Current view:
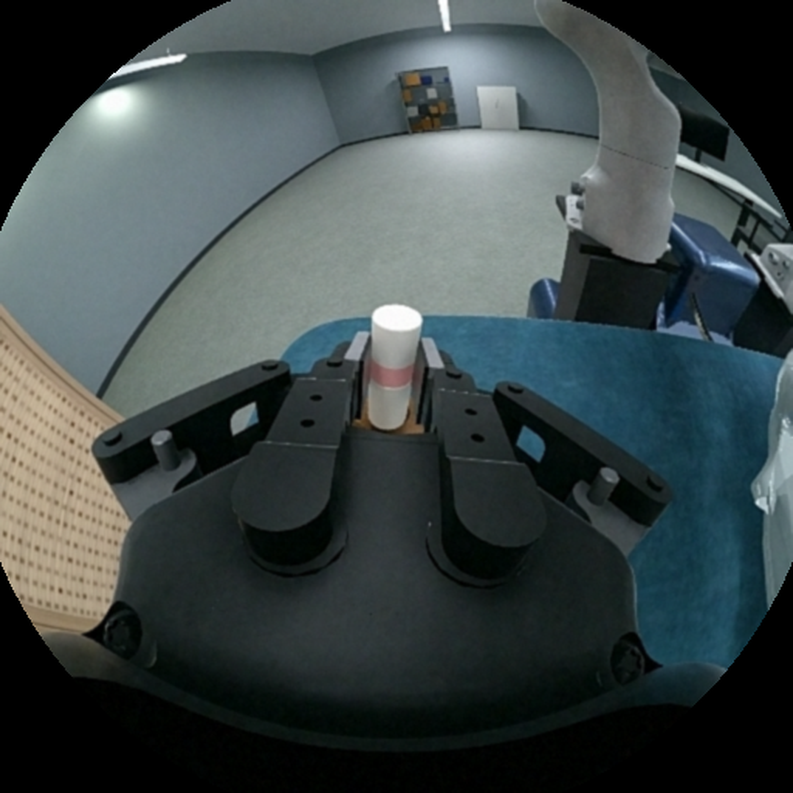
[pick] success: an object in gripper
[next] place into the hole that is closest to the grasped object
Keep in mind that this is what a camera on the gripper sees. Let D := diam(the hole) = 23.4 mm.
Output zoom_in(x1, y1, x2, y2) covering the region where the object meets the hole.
zoom_in(270, 290, 490, 510)
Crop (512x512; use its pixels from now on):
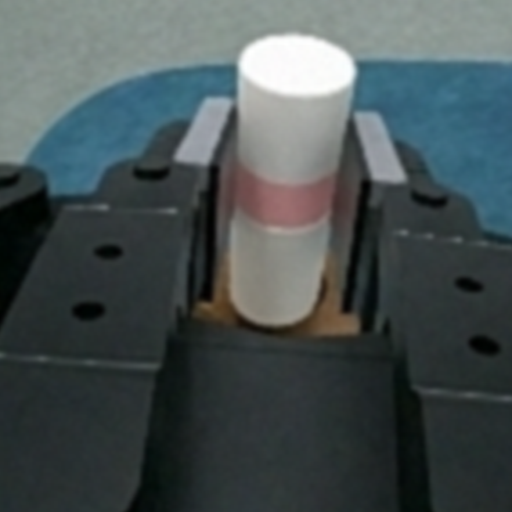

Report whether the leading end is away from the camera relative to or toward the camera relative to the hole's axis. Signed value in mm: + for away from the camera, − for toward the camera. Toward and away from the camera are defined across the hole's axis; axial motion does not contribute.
-7.6

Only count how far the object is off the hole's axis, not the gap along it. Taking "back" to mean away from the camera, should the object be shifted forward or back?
back

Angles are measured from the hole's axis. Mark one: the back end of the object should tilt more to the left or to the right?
left

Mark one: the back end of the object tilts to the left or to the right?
right

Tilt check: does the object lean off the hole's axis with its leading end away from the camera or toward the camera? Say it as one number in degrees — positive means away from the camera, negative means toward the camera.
10.1

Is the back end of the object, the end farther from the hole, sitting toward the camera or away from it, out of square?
Toward the camera
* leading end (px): [273, 292]
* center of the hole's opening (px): [278, 287]
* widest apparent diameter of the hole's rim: 98 px
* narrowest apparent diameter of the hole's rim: 63 px
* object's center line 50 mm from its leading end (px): [292, 109]
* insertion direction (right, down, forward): [0.02, 0.80, 0.60]
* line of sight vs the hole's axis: 50.1°
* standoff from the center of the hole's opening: 4.7 mm
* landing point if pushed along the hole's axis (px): [274, 308]
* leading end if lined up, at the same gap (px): [277, 271]
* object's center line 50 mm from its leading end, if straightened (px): [263, 86]
